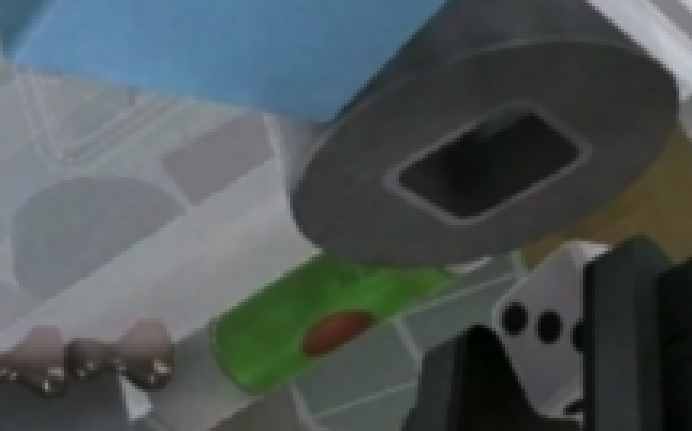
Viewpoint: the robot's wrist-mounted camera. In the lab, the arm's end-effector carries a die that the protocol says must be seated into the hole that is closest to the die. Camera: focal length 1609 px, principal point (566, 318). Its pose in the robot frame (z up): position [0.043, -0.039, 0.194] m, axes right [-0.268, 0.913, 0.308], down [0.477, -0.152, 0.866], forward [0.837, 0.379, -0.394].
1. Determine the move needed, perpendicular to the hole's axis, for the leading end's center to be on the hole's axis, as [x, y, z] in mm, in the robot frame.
[2.1, -3.4, 0.0]
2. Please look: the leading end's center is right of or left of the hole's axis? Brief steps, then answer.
Leading end at (565, 277), hole at (490, 165)
Gap along the axis ≈ 17.8 mm
Pushed straight in, it lands at (520, 153)
Its miss has a component of 32.2 px right
Scale that way ≈ 8.16 px/mm
Offset = 32.2 / 8.16 = 3.9 mm
=> right
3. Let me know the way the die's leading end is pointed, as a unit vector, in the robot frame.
[0.06, -0.08, -0.99]
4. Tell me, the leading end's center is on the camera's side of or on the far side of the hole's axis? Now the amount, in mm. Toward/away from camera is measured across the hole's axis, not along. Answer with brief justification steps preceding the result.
Leading end at (565, 277), hole at (490, 165)
Gap along the axis ≈ 17.8 mm
Pushed straight in, it lands at (520, 153)
Its miss has a component of 1.9 px towards the camera
Scale that way ≈ 4.01 px/mm
Offset = 1.9 / 4.01 = 0.5 mm
=> camera's side, 0.5 mm
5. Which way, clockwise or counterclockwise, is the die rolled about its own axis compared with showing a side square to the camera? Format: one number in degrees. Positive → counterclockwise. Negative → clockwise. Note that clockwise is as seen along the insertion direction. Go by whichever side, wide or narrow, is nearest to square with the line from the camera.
31
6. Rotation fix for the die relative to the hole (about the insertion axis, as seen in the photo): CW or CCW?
CW
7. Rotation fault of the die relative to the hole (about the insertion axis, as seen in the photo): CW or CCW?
CCW
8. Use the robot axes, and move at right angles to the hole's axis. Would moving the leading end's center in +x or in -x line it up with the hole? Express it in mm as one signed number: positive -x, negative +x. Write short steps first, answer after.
Move right ≈ -4.0 mm, along [-0.41, 0.91, 0.00]
Move away from the camera ≈ 0.5 mm, along [0.91, 0.41, 0.00]
x: -4.0 × -0.41 + 0.5 × 0.91 = 2.1 mm
=> -2.1
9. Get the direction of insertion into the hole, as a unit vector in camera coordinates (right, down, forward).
[-0.31, -0.87, 0.39]
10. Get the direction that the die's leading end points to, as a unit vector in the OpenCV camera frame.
[-0.40, -0.82, 0.42]
